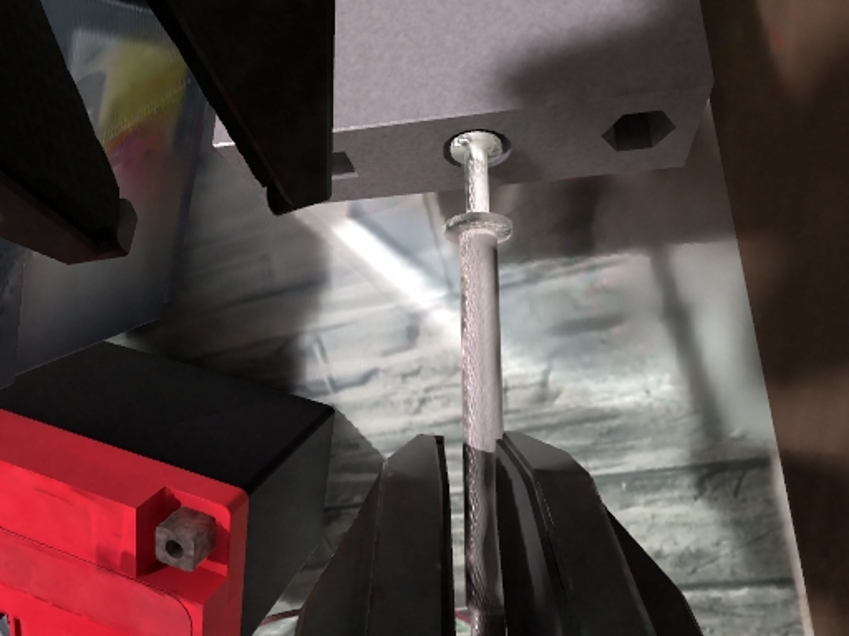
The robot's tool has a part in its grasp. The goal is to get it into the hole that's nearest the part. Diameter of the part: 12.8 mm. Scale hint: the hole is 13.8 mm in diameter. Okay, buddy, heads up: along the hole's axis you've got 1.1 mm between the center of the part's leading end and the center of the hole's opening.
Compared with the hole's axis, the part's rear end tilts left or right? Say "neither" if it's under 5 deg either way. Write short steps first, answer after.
Leading end at [476, 145]
50 mm back along its center line: [481, 399]
If it were straight, that would be at [483, 396]
The difference has a component of 1.9 px left
At about 5.81 px/mm, that's 1.9 / 5.81 = 0.3 mm
Its rear end leans asin(0.3 / 50) = 0° that way
So: neither

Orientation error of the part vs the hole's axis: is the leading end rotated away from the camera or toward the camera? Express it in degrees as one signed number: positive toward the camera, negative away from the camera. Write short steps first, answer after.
If it were straight, the part would be seen about 56° from end-on
It's seen about 59° from end-on
Its rear end leans 59 - 56 = 3° away from the camera, so its leading end points toward the camera
So: 3

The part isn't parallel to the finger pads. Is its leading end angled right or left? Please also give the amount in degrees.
Left, 1 deg

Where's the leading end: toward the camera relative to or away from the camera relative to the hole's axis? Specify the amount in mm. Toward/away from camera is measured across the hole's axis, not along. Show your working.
Leading end at [476, 145], hole at [476, 150]
Gap along the axis ≈ 1.1 mm
Pushed straight in, it lands at [475, 140]
Its miss has a component of 9.7 px toward the camera
Scale that way ≈ 2.94 px/mm
Offset = 9.7 / 2.94 = 3.3 mm
So: Toward, 3.3 mm

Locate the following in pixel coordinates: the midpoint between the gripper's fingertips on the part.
[473, 444]

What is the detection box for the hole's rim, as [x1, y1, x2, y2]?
[442, 129, 511, 169]

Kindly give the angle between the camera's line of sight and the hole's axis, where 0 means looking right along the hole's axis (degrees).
56 deg

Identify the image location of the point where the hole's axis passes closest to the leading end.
[477, 155]

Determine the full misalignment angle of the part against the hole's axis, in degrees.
4 deg
